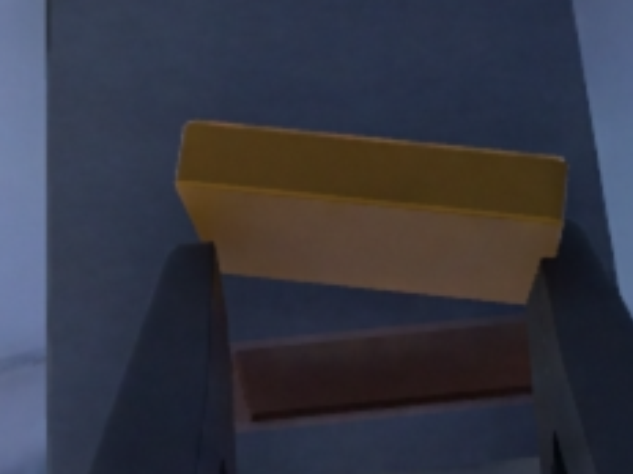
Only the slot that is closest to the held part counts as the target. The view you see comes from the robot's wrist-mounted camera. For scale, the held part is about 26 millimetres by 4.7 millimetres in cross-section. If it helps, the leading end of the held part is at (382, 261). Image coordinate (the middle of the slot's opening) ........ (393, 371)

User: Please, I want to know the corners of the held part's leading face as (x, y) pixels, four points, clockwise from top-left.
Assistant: (222, 215), (550, 249), (544, 307), (214, 273)

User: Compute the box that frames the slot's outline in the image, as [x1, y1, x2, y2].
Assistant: [233, 319, 555, 423]

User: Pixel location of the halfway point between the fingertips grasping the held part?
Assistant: (375, 274)

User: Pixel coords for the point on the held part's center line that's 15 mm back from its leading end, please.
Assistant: (376, 212)

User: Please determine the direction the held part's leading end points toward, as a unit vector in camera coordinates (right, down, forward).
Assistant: [0.01, 0.32, 0.95]

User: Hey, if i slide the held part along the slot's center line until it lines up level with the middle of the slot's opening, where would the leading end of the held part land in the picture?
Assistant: (393, 375)

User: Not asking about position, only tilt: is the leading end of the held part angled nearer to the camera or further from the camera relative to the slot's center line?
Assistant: Further

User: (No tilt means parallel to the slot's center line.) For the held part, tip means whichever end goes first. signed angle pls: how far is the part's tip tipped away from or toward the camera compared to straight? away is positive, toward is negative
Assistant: +12°

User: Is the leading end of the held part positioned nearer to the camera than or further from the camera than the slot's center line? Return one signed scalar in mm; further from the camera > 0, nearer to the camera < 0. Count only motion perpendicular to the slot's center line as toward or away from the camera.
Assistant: 0

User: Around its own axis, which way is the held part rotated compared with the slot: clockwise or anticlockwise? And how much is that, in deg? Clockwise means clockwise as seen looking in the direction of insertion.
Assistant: 12° clockwise

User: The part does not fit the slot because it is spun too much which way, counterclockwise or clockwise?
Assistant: clockwise

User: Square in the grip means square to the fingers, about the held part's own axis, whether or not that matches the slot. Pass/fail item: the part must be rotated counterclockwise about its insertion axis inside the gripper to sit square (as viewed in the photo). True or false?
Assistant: True

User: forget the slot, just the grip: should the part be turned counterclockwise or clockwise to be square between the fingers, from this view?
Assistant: counterclockwise

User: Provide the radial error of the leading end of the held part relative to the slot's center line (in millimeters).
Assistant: 0
